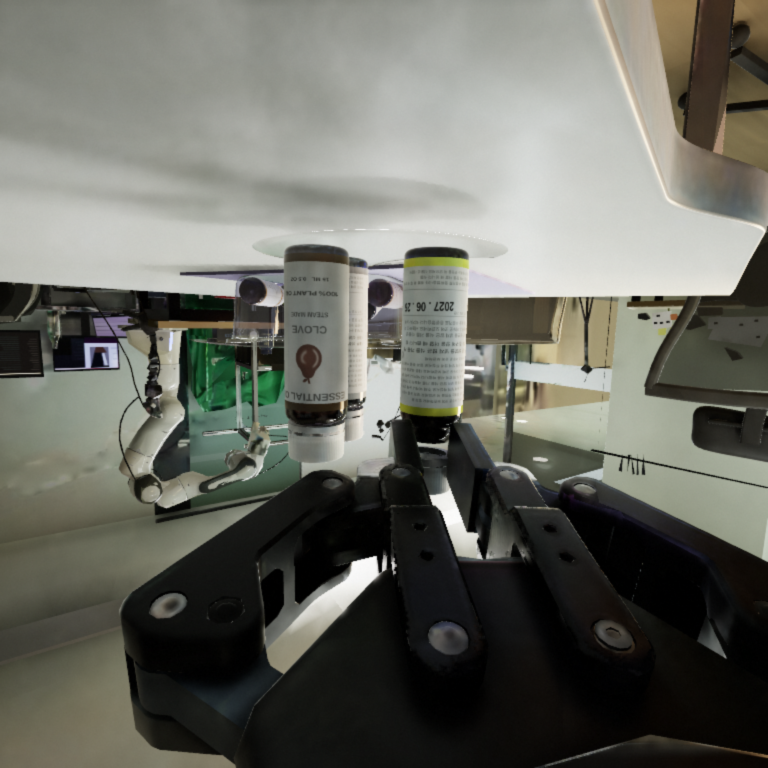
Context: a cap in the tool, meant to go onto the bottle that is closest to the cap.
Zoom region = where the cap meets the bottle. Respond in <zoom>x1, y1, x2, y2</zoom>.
<zoom>390, 400, 500, 510</zoom>
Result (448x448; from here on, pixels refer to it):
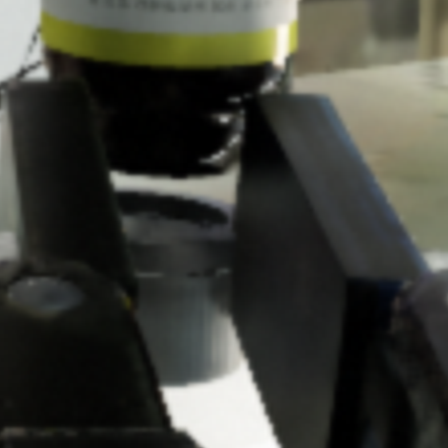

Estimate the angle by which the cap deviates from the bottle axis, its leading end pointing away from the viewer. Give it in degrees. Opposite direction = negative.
2.6

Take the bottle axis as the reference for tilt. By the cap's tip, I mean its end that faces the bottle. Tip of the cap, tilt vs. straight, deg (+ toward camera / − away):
-2.6°

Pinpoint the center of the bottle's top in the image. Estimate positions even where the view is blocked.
(162, 156)

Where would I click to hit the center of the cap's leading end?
(142, 211)

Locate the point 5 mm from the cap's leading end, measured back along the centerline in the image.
(138, 263)

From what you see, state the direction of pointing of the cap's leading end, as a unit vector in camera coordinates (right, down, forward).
[0.05, -0.99, -0.09]

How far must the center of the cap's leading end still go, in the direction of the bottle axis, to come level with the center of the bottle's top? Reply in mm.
5 mm

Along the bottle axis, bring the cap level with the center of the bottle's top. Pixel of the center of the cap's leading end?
(144, 156)
